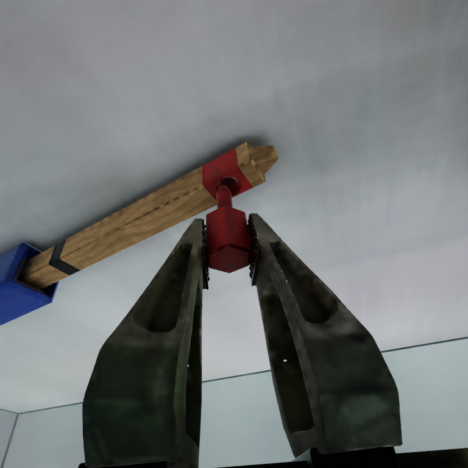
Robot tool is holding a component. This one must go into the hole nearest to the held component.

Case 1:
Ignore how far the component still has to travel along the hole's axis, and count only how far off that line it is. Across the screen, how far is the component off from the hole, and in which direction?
3 mm to the left
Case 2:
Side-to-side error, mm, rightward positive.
-3 mm
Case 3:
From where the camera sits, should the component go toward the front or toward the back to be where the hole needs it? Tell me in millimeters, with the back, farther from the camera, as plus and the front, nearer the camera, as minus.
+2 mm
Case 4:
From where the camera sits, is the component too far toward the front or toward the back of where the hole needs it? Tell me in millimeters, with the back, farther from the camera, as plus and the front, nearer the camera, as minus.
-2 mm
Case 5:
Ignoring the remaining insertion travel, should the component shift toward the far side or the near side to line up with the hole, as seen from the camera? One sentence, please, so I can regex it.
It should shift toward the far side.
